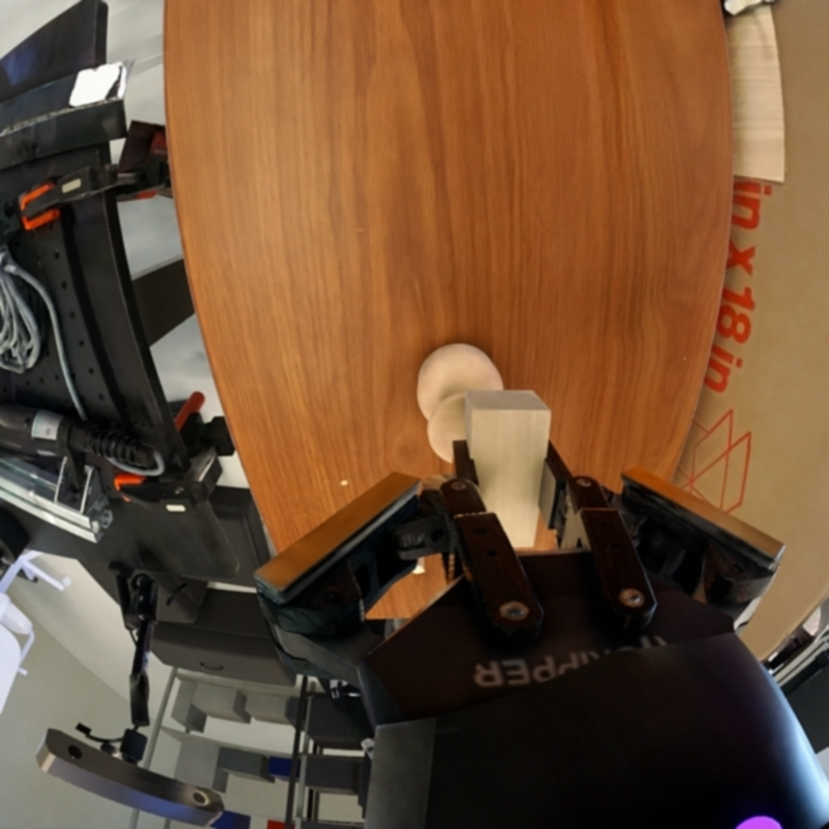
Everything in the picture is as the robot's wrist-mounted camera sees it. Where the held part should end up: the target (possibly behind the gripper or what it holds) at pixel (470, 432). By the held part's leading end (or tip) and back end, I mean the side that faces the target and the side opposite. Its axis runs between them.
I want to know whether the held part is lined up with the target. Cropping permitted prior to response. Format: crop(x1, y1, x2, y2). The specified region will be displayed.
crop(350, 290, 580, 520)
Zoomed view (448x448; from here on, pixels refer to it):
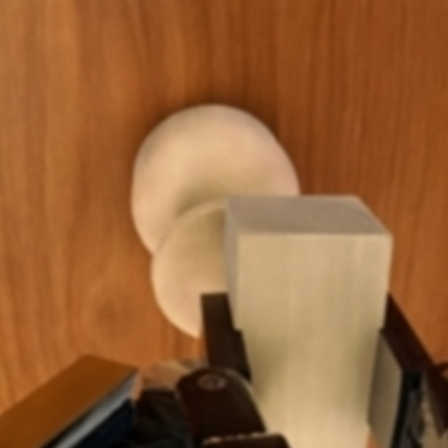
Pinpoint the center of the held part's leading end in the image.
(284, 322)
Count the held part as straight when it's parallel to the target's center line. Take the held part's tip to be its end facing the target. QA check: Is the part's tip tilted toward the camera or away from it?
The tip is tilted 12.6° away from the camera.
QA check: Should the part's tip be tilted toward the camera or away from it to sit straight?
The tip should be tilted 12.6° toward the camera.
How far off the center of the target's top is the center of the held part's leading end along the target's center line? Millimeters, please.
15.8 mm
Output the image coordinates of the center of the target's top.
(235, 278)
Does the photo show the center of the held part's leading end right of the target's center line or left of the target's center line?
right
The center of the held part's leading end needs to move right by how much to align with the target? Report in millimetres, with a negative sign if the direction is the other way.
-8.2
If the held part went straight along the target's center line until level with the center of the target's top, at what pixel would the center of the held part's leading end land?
(272, 284)
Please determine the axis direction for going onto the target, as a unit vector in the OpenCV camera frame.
[-0.02, -0.51, 0.86]
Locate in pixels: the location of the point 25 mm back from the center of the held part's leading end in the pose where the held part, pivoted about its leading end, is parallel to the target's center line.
(306, 394)
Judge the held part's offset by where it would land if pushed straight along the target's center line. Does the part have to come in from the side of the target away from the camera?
Yes
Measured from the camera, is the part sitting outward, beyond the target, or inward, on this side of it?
Outward
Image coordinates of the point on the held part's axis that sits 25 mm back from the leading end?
(300, 373)
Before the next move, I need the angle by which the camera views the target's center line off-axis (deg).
34.4°
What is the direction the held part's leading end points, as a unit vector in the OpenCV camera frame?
[0.05, -0.32, 0.95]
